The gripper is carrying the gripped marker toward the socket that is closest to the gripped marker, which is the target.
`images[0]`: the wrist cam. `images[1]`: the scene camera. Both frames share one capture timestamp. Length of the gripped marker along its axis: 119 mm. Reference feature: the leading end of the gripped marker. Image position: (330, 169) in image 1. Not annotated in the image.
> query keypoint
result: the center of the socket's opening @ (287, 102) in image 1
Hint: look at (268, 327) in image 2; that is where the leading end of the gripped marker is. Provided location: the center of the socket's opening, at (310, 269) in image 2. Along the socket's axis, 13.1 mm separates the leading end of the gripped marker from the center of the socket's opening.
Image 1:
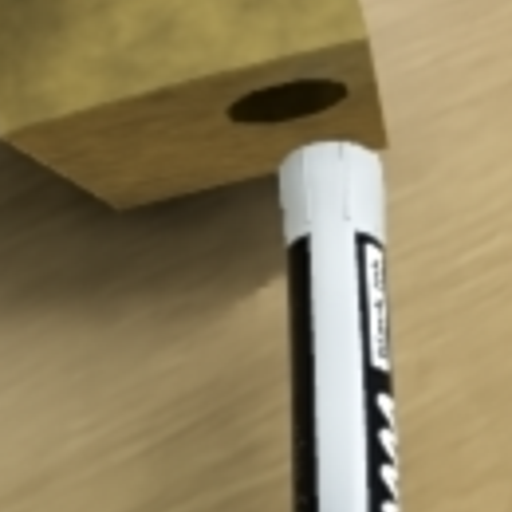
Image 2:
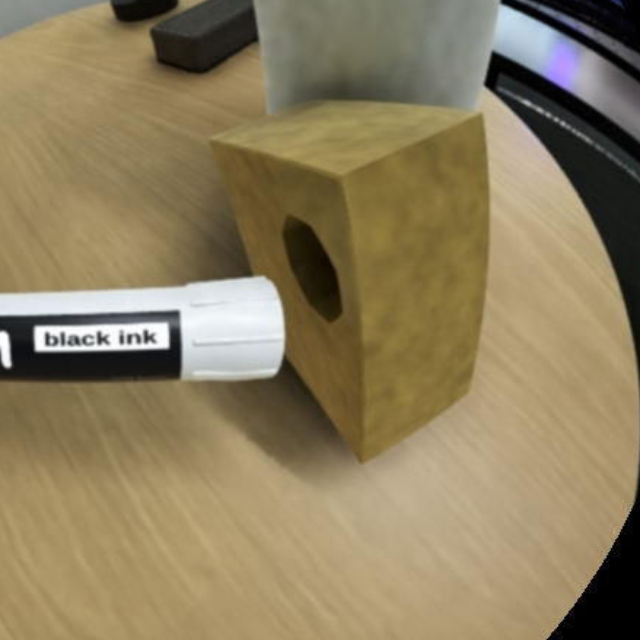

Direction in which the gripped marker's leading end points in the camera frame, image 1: [0.02, -0.97, 0.25]
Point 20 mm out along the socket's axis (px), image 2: (222, 310)
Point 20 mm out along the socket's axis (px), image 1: (310, 204)
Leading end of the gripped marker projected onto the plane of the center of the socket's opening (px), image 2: (325, 299)
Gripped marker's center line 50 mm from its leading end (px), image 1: (342, 422)
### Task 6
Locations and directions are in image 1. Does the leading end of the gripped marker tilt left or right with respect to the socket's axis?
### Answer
Right
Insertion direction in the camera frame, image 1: [-0.19, -0.98, -0.04]
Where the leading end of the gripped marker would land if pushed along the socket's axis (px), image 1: (315, 104)
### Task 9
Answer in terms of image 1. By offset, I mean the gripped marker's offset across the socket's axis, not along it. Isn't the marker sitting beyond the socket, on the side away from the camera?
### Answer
Yes
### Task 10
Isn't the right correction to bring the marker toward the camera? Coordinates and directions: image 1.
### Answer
Yes
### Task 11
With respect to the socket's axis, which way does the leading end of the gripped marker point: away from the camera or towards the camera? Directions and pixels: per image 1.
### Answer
Away
